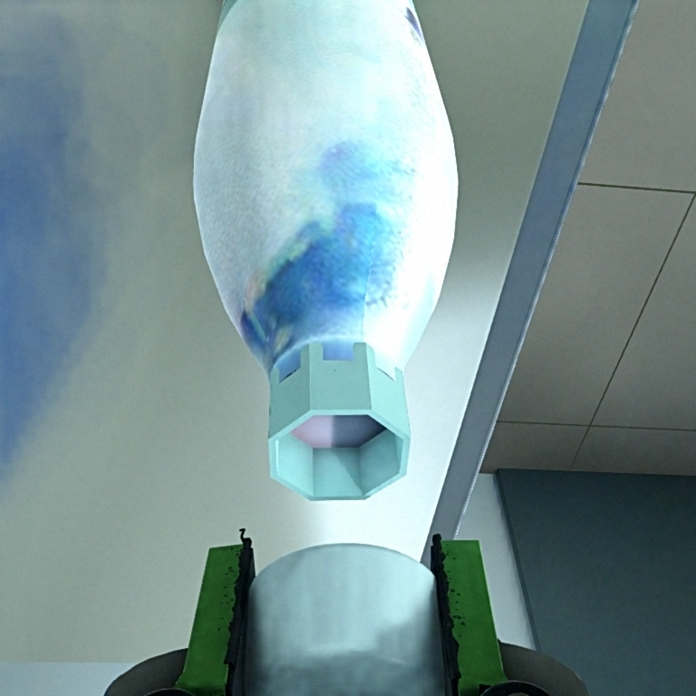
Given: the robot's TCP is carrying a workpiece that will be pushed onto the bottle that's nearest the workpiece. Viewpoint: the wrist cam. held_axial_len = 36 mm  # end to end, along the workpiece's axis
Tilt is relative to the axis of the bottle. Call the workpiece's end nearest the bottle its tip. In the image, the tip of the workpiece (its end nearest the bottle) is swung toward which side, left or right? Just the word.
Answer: right
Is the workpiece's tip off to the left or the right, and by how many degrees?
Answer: The right, 2°
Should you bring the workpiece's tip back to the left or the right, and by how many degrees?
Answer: The left, 2°
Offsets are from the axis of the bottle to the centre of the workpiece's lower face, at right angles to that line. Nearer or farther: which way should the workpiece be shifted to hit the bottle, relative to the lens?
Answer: Nearer
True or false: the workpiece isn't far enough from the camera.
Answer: False
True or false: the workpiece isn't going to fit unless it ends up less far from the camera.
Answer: True
